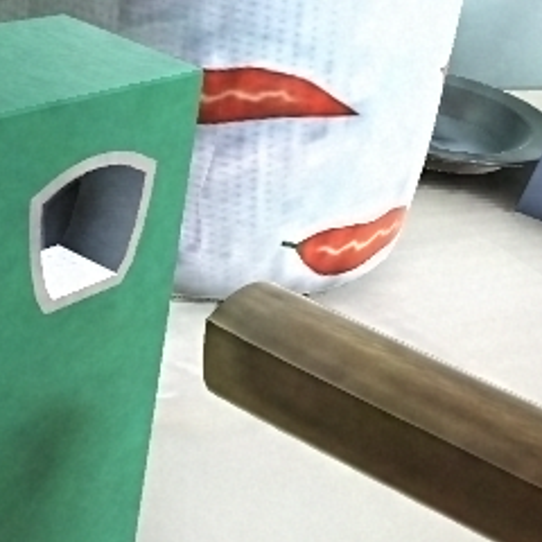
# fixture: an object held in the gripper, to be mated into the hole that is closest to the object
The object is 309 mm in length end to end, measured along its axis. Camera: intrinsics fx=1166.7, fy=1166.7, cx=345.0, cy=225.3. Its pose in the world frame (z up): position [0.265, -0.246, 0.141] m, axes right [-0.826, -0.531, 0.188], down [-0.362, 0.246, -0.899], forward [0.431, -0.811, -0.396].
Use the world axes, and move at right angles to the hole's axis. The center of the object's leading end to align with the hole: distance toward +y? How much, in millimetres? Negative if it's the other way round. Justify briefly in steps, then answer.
Move toward the bottom of the picture ≈ -3.4 mm, along [0.00, 0.55, -0.84]
Move further from the camera ≈ -8.0 mm, along [0.00, -0.84, -0.55]
y: -3.4 × 0.55 + -8.0 × -0.84 = 4.8 mm
Final answer: 4.8

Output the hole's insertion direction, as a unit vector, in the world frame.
[1.00, 0.00, 0.00]

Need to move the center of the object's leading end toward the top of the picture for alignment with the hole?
yes

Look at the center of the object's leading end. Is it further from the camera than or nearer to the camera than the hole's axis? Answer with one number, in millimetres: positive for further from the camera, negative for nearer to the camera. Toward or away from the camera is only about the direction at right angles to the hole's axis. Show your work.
Leading end at (233, 330), hole at (92, 228)
Gap along the axis ≈ 20.0 mm
Pushed straight in, it lands at (113, 268)
Its miss has a component of 37.5 px further from the camera
Scale that way ≈ 4.66 px/mm
Offset = 37.5 / 4.66 = 8.0 mm
Final answer: 8.0

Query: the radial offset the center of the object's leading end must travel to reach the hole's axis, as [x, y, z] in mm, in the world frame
[0.0, 4.9, 7.2]

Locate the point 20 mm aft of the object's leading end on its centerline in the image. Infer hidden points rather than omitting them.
(370, 399)

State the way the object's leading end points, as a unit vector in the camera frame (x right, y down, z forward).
[-0.83, -0.36, 0.42]

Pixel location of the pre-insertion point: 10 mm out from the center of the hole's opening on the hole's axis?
(153, 258)

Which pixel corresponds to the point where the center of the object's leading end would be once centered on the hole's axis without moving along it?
(217, 290)
